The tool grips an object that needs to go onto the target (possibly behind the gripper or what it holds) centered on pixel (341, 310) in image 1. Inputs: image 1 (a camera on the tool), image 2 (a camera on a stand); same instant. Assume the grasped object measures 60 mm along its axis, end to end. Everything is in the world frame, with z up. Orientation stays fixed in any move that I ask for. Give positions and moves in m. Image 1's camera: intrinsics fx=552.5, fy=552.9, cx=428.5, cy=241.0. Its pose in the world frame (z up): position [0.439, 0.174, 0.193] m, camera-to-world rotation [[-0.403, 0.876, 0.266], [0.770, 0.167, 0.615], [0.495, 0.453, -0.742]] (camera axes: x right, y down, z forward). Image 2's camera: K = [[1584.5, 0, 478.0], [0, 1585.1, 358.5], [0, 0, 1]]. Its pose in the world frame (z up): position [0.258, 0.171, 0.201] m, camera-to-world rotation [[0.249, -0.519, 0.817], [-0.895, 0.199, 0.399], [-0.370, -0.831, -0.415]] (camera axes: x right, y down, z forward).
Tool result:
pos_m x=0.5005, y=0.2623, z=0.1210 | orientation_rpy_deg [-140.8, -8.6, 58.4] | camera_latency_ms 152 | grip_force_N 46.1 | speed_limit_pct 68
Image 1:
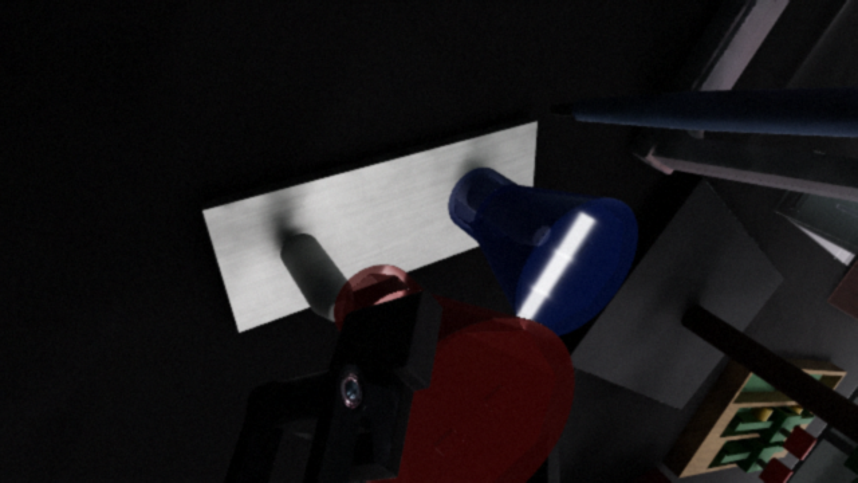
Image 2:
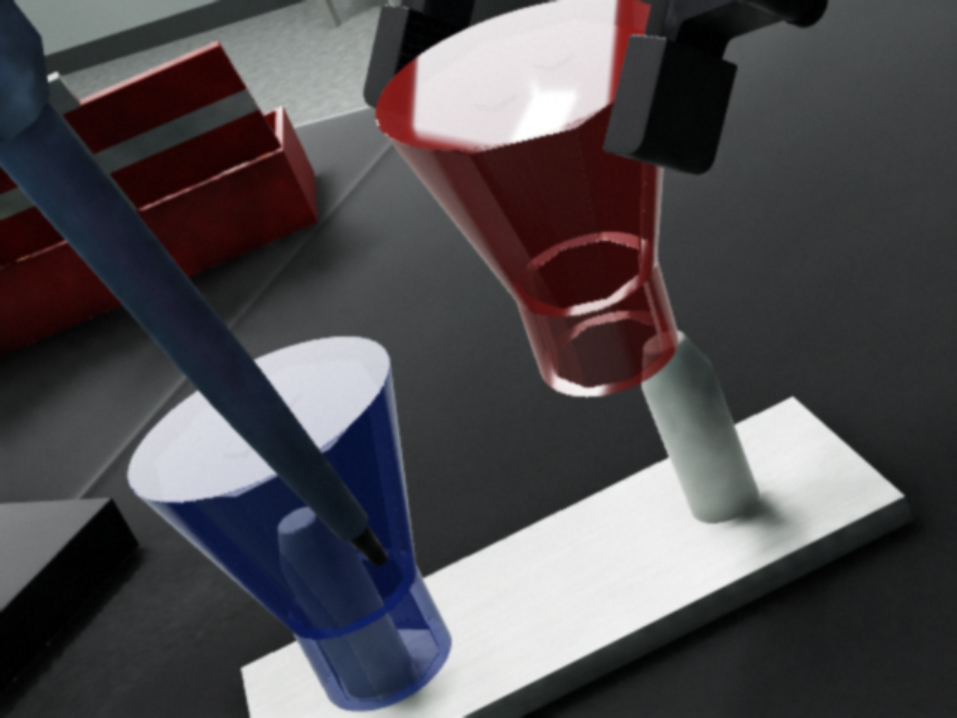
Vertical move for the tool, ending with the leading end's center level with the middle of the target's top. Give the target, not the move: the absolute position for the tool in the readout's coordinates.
x=0.5005, y=0.2623, z=0.1185

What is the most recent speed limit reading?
68%

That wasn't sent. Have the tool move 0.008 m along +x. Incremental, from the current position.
x=0.0080, y=0.0000, z=0.0000
